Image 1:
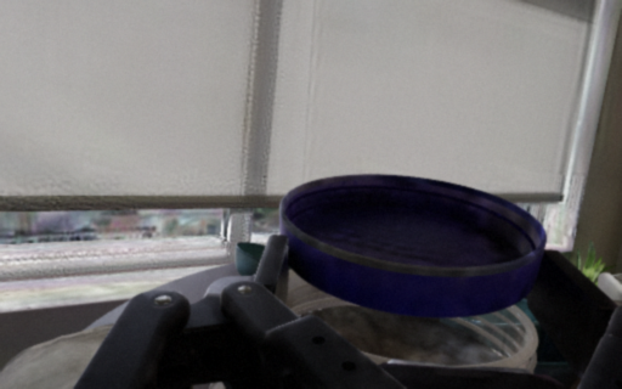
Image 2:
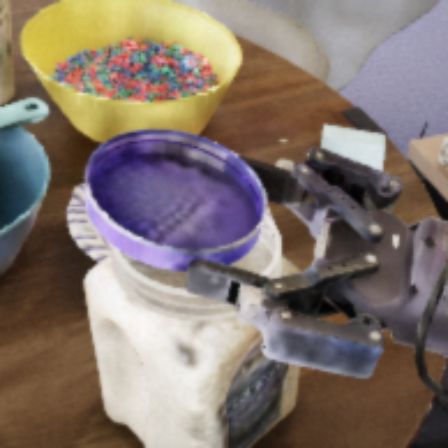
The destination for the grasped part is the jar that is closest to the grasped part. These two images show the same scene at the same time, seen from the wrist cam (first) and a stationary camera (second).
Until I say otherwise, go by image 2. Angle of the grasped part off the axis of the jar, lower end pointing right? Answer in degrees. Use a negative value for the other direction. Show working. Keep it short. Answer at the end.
Lower end at (176, 210)
10 mm back along its center line: (178, 196)
If it were straight, that would be at (175, 195)
The difference has a component of 2.7 px right
At about 1.97 px/mm, that's 2.7 / 1.97 = 1.4 mm
Its back end leans asin(1.4 / 10) = 8° that way, so its lower end points left
Final answer: -8

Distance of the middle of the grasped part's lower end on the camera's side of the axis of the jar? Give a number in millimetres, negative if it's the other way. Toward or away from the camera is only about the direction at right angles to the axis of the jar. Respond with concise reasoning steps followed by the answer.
Image 2: lower end at (176, 210), jar at (198, 236)
Image 1: lower end at (402, 250), jar at (398, 299)
Let g be the gap along the axis, d the offset away from image 2's camera, and s the offset to the right in image 2
s ≈ -11.4 mm
In image 2 it looks 13.4 mm out along the axis: 0.77 g + 0.64 d + 0.01 s = 13.4
In image 1 it looks -1.3 mm across the axis (right is positive): 0.91 d + 0.41 s = -1.3
Solving: g = 14.5 mm, d = 3.7 mm
Final answer: -3.7

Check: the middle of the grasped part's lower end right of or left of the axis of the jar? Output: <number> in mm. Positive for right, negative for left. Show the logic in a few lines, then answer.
Lower end at (176, 210), jar at (198, 236)
Gap along the axis ≈ 14.4 mm
Pushed straight on, it lands at (177, 231)
Its miss has a component of 21.4 px left
Scale that way ≈ 1.89 px/mm
Offset = 21.4 / 1.89 = 11.3 mm
Final answer: -11.3

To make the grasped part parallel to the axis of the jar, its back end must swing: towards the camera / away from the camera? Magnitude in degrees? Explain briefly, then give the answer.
If it were straight, the grasped part would be seen about 52° from end-on
It's seen about 48° from end-on
Its back end leans 52 - 48 = 4° towards the camera, so its lower end points away from the camera
Final answer: 4° away
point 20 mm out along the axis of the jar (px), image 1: (406, 244)
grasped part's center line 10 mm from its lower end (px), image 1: (404, 225)
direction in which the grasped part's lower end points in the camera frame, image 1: [-0.05, 0.95, 0.31]
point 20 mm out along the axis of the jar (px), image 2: (198, 207)
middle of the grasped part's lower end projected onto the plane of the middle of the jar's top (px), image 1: (396, 287)
